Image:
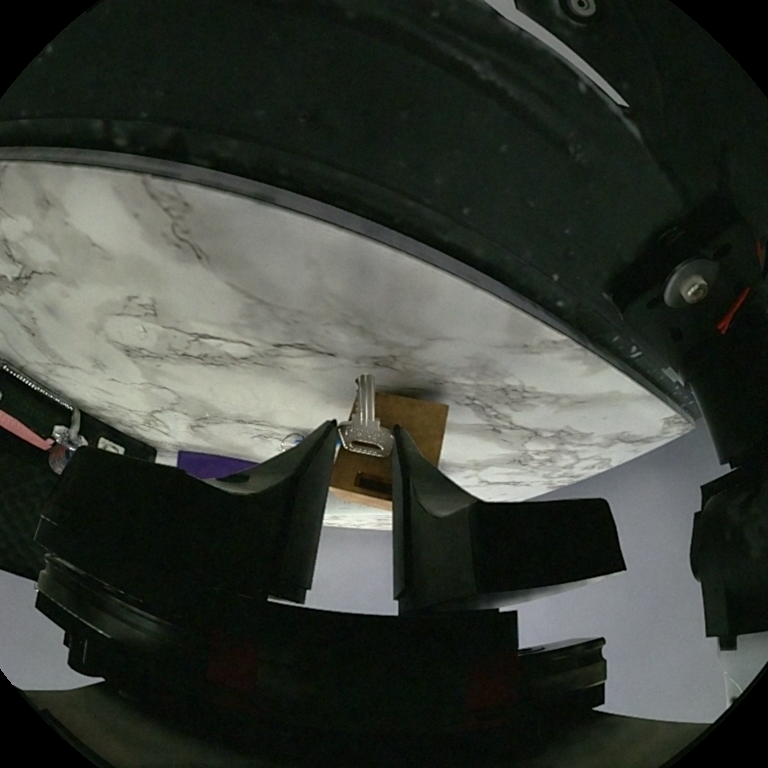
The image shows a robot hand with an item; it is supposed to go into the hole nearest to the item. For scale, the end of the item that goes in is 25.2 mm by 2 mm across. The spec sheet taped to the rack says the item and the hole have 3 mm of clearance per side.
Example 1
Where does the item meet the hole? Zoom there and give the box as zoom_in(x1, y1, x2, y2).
zoom_in(270, 330, 470, 530)
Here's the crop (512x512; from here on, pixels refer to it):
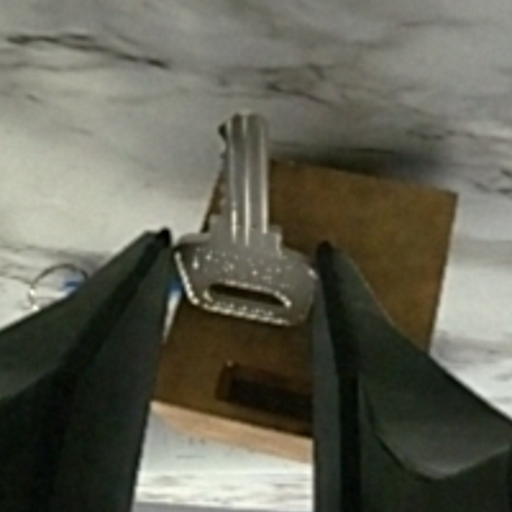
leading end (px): (247, 313)
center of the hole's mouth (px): (297, 398)
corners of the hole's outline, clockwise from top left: (223, 360), (383, 395), (373, 435), (212, 399)
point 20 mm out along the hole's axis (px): (288, 369)
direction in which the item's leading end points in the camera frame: [-0.03, 0.71, 0.70]
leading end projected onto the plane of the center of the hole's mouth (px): (251, 325)
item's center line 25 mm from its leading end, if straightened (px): (227, 260)
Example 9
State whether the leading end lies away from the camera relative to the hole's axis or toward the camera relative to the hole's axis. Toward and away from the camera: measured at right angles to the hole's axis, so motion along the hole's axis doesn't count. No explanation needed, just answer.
away
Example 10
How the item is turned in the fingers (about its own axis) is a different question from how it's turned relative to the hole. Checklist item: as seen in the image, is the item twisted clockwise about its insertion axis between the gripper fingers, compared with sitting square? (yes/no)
Yes
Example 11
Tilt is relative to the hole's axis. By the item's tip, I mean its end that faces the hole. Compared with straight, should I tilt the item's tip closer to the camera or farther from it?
Farther from the camera.
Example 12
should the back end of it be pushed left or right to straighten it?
left
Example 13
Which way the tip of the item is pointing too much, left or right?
It points too much to the left.
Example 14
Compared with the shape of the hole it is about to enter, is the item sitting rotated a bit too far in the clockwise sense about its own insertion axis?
No
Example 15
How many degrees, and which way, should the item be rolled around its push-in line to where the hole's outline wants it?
2° clockwise.
